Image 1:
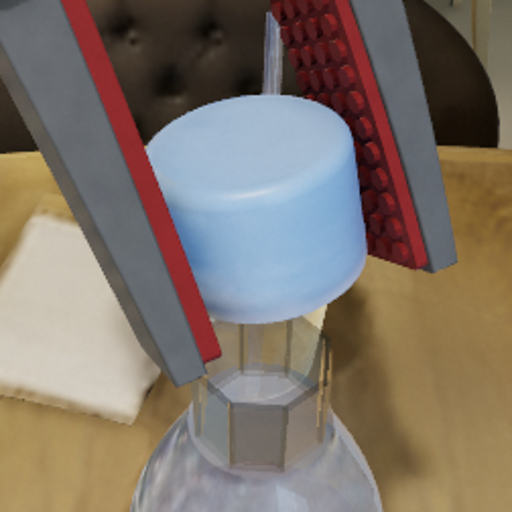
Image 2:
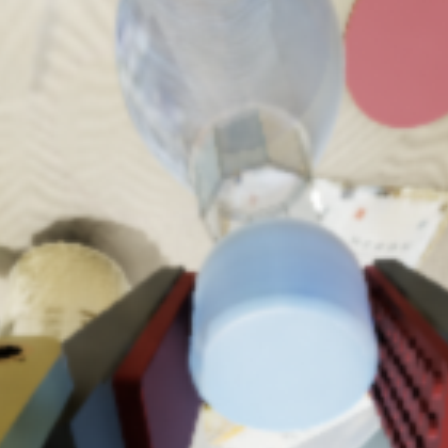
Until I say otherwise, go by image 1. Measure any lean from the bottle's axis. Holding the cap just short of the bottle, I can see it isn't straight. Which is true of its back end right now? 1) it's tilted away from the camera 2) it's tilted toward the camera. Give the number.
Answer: 1

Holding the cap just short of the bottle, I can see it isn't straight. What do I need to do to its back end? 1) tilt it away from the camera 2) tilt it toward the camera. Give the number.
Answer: 2

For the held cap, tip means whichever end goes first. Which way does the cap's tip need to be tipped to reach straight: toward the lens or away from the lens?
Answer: Away from the lens, by 4°.

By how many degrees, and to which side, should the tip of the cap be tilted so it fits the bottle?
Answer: 9° to the left

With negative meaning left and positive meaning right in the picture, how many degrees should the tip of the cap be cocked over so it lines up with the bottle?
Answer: -9°

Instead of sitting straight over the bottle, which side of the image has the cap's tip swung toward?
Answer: Right
